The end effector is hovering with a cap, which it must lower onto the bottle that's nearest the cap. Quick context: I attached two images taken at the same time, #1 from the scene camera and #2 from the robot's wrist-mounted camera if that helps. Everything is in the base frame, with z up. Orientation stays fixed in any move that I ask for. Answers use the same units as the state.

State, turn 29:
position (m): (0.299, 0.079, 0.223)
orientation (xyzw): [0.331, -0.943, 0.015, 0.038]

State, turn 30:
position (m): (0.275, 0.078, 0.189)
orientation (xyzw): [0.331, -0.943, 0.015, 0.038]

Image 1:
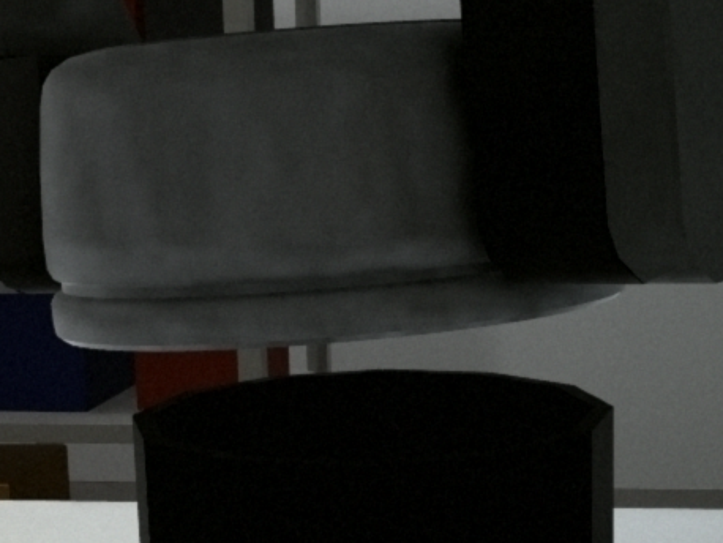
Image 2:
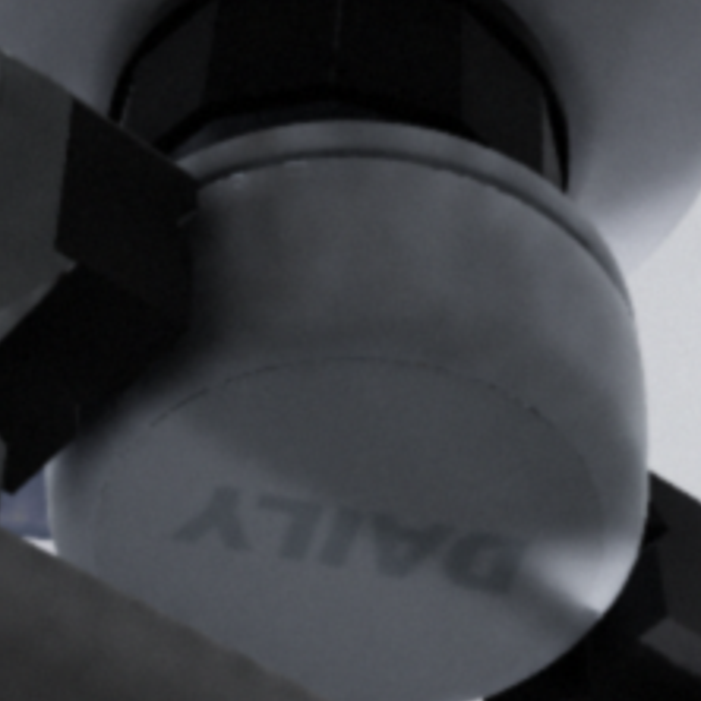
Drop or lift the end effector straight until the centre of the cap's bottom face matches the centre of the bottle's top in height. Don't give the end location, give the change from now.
(0.000, 0.000, -0.007)

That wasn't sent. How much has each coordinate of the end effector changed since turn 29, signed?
(-0.024, -0.001, -0.034)
